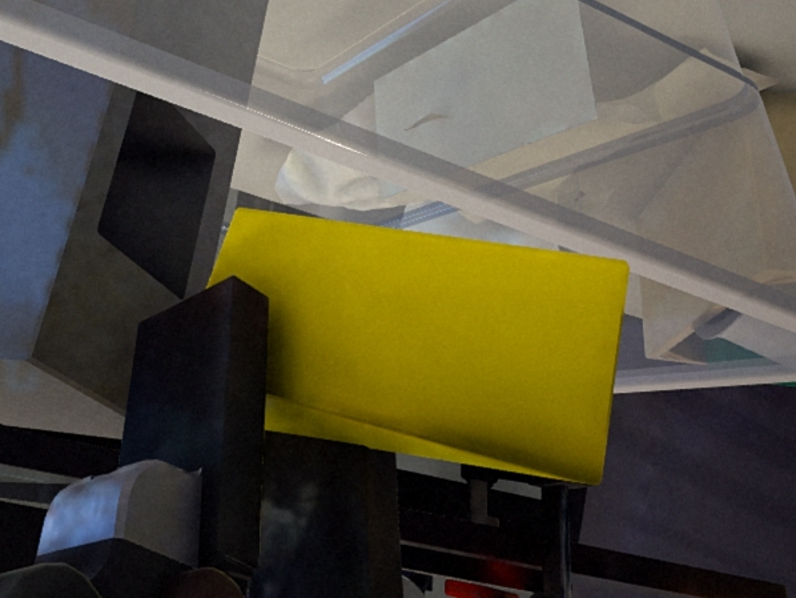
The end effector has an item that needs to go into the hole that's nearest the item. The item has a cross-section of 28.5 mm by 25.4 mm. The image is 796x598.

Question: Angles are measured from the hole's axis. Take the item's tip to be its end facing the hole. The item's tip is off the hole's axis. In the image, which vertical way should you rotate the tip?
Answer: Down

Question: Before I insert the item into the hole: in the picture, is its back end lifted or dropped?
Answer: Dropped

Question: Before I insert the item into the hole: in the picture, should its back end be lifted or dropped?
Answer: Lifted

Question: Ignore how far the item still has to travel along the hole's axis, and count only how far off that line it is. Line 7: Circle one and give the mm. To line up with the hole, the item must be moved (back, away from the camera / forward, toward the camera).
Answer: Back, away from the camera, 6.1 mm

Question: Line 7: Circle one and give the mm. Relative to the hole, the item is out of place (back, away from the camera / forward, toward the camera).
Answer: Forward, toward the camera, 6.1 mm

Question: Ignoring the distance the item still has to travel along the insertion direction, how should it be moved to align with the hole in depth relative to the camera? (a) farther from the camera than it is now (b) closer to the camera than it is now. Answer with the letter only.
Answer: a

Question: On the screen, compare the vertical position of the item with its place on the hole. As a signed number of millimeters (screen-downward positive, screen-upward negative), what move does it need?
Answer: -22.8 mm

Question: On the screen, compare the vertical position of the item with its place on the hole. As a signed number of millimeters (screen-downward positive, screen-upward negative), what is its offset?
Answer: +22.8 mm

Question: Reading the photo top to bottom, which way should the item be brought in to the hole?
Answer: Toward the top

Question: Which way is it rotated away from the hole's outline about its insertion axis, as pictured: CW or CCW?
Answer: CW

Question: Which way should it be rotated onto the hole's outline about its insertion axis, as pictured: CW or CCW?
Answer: CCW
